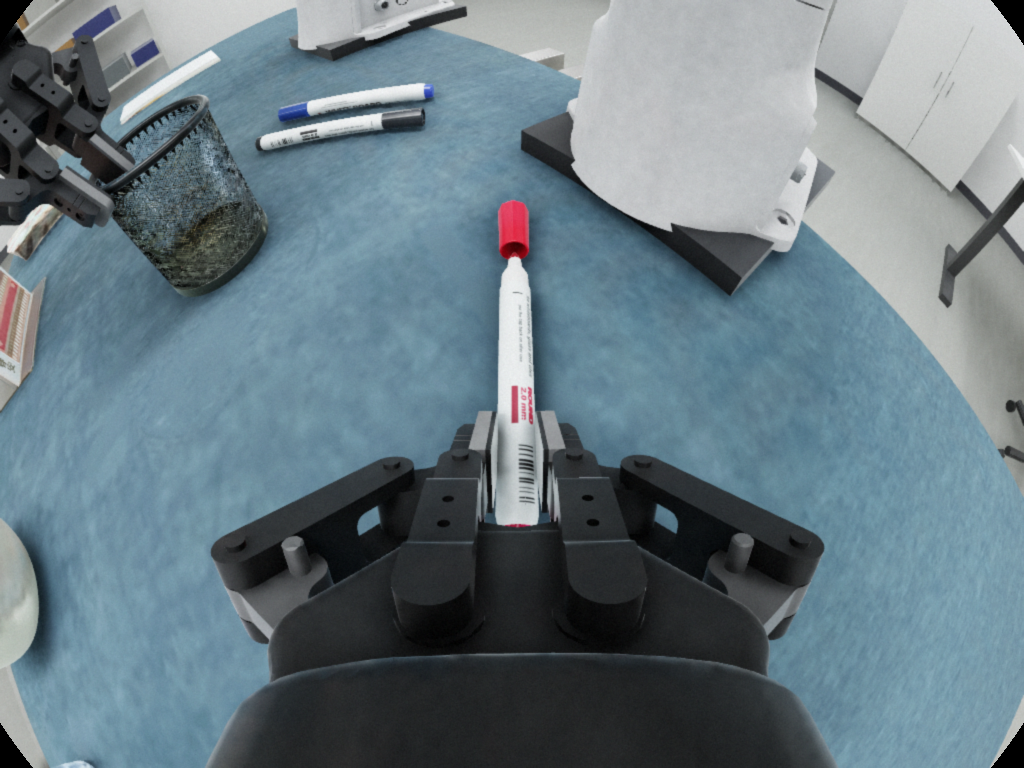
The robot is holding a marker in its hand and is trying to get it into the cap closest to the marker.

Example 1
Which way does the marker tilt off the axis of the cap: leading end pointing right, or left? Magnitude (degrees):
right, 0.6 degrees
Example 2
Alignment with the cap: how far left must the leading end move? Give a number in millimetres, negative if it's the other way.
0.1
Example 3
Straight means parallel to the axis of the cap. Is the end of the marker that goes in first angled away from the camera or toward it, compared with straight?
away
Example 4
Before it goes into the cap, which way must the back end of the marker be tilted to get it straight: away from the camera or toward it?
The back end must be tilted 4.3° away from the camera.
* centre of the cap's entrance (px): [514, 250]
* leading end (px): [514, 253]
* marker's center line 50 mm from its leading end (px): [515, 330]
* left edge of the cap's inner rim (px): [501, 251]
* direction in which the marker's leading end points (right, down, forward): [0.00, -0.87, 0.49]
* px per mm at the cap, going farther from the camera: 1.3
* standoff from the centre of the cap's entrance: 1.8 mm
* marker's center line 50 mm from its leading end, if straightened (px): [516, 335]
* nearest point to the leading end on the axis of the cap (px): [514, 253]
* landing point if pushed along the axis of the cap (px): [514, 250]
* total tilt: 4.4 degrees
